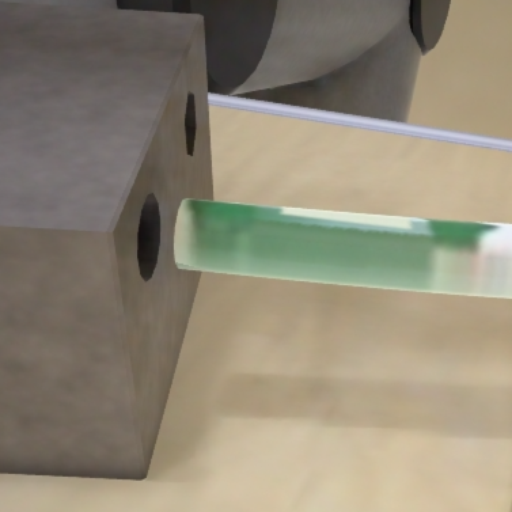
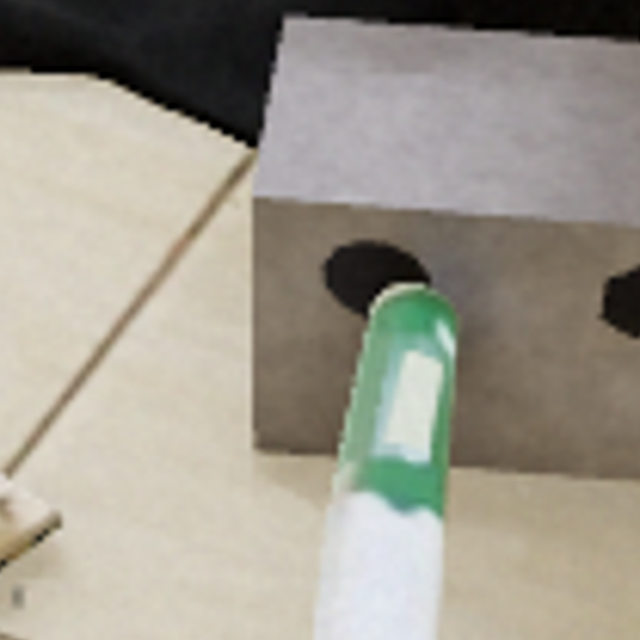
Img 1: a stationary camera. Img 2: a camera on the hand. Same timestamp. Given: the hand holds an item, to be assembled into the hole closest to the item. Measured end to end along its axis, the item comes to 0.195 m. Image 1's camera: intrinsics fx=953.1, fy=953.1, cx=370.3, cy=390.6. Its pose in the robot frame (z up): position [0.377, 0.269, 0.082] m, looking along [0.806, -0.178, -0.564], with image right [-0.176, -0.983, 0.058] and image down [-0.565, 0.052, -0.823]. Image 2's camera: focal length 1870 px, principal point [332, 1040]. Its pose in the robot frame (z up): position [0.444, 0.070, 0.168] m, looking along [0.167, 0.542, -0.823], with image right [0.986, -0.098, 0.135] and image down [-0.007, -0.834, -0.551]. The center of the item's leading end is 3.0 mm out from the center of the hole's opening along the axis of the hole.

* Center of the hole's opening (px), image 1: [149, 237]
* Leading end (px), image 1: [181, 233]
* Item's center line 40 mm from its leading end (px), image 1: [484, 258]
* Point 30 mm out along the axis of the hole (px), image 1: [388, 251]
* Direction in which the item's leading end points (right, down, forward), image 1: [-1.00, -0.08, -0.03]
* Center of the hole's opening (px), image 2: [377, 281]
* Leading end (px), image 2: [415, 315]
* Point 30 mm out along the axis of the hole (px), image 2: [358, 435]
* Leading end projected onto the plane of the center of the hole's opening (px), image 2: [417, 301]
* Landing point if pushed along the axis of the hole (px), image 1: [158, 232]
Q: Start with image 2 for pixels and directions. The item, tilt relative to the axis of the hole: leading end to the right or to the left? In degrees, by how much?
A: Right, 0.8°
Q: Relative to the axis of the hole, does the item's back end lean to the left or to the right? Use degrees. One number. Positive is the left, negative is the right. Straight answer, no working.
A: 0.8
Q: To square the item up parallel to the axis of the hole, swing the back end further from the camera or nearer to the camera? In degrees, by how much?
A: Nearer, 1.2°
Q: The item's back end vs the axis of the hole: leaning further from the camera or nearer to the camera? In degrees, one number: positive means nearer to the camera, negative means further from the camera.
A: -1.2
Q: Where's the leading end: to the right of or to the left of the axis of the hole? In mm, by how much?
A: Right, 5 mm
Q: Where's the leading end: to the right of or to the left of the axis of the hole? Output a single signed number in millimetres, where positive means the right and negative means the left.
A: 5
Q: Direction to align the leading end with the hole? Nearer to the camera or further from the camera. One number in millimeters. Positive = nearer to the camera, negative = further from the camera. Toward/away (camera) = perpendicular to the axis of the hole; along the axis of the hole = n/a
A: 2
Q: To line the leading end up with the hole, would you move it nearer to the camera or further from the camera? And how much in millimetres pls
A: Nearer, 2 mm
